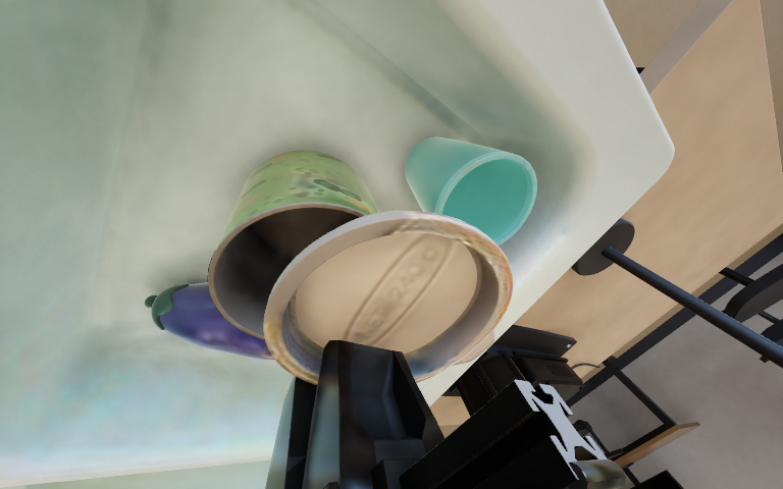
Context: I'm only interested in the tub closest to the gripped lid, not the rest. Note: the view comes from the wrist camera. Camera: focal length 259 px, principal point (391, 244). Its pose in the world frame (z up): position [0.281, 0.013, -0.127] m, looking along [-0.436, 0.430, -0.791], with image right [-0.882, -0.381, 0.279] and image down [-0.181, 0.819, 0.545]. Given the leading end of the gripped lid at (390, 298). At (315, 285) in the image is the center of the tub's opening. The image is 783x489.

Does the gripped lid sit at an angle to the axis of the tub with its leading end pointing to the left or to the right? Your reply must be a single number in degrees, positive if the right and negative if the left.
5

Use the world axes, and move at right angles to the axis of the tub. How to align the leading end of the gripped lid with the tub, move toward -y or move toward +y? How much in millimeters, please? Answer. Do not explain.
+y, 14 mm

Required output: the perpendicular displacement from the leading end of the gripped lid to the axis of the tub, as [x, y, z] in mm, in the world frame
[16.9, 14.1, 0.0]

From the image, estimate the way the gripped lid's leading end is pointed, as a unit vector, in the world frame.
[-0.08, -0.05, -1.00]

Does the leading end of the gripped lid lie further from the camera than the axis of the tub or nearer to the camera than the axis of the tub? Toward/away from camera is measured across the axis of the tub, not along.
Nearer

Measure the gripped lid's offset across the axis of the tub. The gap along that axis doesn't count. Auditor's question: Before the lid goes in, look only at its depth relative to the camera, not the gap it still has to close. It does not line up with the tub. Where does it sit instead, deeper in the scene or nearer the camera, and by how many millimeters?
Nearer the camera, 5 mm

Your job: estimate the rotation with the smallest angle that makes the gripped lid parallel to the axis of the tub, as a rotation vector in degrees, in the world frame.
[3, -5, 0]

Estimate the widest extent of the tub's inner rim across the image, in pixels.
184 px

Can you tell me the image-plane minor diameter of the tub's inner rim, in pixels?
133 px

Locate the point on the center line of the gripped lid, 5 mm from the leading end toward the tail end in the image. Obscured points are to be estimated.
(393, 312)

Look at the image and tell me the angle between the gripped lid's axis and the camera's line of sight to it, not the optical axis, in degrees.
48°

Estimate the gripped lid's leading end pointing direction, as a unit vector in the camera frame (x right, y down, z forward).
[-0.19, -0.56, 0.80]

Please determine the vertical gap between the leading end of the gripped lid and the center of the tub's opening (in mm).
19 mm

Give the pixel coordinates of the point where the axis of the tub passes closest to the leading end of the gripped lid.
(319, 329)

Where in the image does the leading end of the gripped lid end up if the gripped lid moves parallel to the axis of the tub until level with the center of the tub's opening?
(375, 260)
